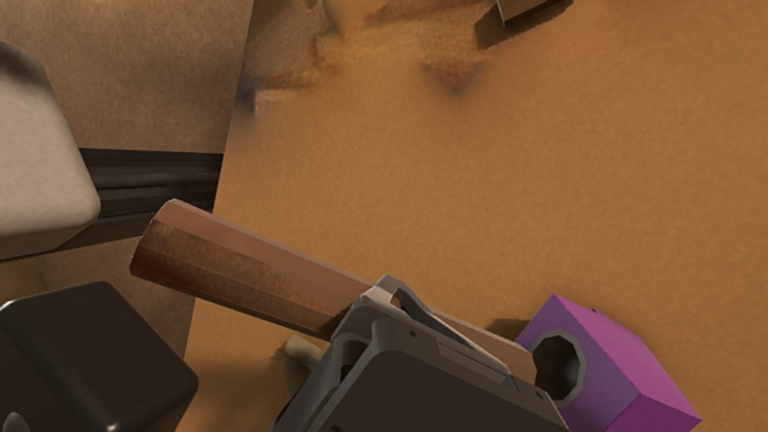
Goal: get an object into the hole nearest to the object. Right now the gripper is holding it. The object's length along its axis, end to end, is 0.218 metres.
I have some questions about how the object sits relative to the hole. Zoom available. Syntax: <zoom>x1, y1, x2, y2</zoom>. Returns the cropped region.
<zoom>430, 252, 610, 432</zoom>
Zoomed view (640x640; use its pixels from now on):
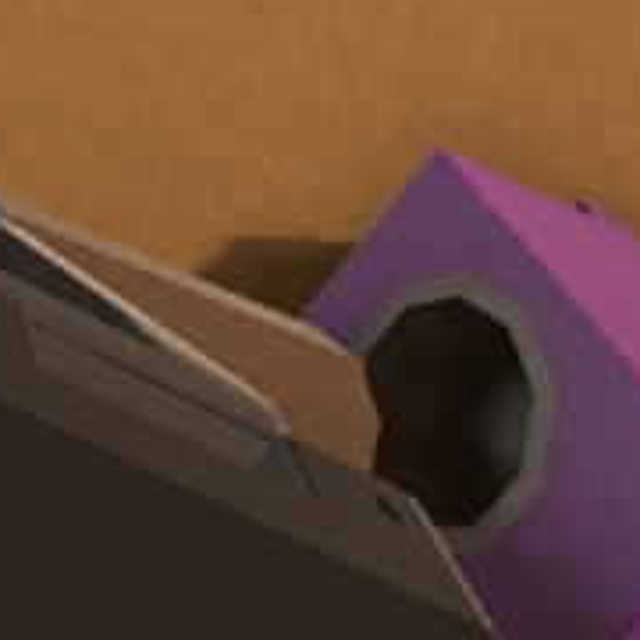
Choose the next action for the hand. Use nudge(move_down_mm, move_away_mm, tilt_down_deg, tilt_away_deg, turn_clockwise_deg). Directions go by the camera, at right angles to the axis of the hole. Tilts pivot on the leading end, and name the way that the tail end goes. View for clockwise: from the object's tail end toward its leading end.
nudge(-12.0, -24.3, 0, 8, 0)
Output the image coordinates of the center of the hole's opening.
(436, 408)
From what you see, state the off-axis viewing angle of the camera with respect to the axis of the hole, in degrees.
46
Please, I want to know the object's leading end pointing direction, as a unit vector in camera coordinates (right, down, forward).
[0.84, 0.43, 0.34]
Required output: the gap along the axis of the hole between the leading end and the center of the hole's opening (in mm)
4.8
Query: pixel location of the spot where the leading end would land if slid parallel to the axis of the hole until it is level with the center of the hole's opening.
(319, 438)
